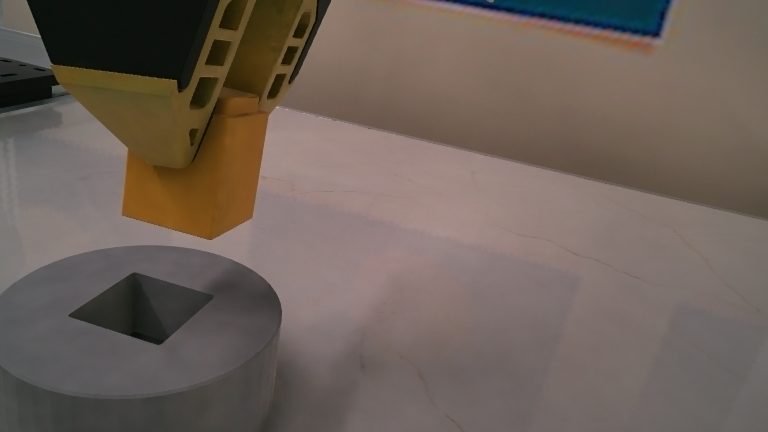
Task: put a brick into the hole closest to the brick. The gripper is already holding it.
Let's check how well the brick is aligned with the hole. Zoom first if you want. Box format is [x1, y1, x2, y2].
[20, 70, 360, 410]
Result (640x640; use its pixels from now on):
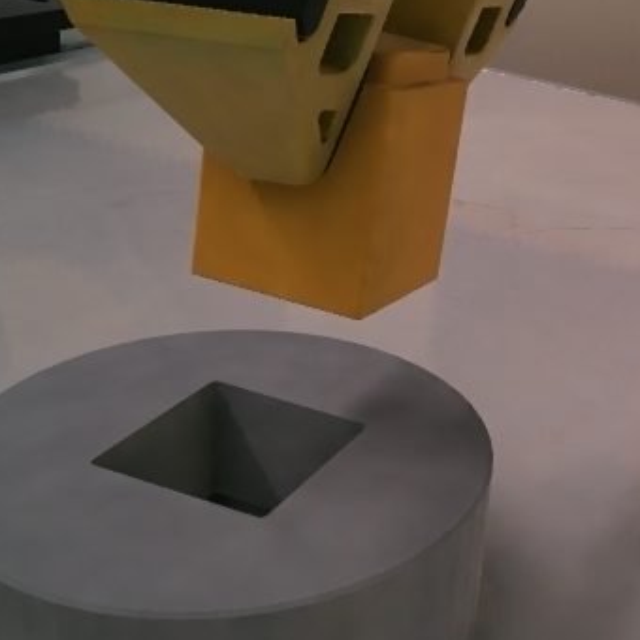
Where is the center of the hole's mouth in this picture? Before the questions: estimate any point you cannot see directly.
x=236, y=443
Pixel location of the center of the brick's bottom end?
x=321, y=275
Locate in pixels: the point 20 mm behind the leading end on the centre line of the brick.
x=335, y=168
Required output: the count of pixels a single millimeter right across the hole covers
6.0
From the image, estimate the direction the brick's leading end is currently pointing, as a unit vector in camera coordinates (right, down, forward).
[-0.21, 0.94, 0.26]
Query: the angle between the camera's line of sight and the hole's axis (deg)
57.7°
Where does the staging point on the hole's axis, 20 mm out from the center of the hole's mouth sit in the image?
x=237, y=343
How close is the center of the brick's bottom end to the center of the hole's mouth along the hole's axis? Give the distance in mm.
29 mm
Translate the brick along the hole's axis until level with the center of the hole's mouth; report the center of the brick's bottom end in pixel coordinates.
x=316, y=415
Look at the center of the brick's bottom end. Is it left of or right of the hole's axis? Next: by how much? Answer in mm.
right, 14 mm
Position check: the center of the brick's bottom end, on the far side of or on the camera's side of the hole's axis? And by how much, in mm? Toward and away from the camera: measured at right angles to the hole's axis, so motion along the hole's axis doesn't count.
far side, 9 mm
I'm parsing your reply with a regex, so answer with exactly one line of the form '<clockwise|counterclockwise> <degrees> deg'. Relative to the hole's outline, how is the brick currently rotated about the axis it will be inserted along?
counterclockwise 1.7 deg
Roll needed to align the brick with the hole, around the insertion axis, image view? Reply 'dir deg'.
cw 1.7
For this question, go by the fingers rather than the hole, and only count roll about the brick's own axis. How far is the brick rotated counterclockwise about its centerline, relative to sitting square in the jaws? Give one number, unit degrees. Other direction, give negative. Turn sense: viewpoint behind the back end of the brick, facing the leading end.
0.5
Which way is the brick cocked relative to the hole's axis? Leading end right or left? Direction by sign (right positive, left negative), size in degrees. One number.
-4.8
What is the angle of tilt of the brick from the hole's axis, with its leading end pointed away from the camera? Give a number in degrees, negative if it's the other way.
-5.8
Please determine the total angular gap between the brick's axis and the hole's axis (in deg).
7.5°
